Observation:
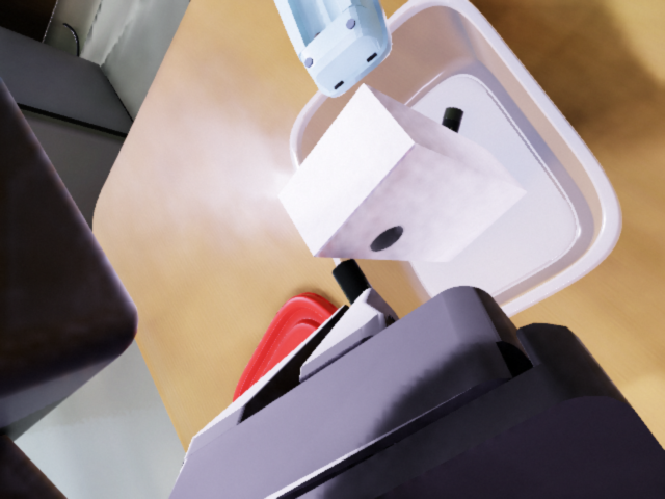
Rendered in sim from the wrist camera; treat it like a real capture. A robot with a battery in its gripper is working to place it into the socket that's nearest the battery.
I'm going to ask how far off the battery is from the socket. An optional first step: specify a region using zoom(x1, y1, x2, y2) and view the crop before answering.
zoom(250, 140, 440, 330)
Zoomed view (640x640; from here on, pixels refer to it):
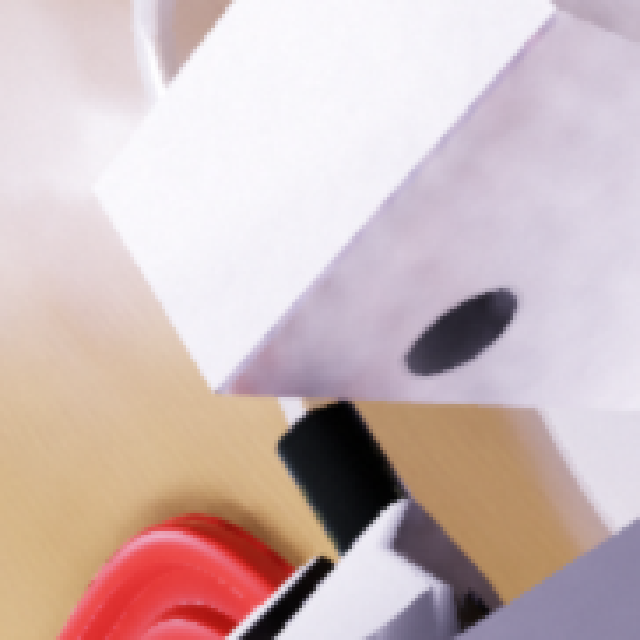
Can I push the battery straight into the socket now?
Not yet. Tilt the battery's tail end 8° toward the camera, pivoting on its leading end. Move the battery 20 mm right and 7 mm away from the camera. Then push it straight in.
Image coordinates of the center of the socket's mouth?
(461, 334)
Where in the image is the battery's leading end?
(307, 415)
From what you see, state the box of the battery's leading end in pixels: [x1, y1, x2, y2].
[269, 389, 344, 441]
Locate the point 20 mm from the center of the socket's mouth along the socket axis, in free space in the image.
(557, 470)
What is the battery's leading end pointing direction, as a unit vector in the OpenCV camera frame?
[-0.50, -0.80, 0.32]
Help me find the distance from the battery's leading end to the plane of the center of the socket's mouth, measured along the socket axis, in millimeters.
1
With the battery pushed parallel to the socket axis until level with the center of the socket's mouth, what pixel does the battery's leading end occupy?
(302, 408)
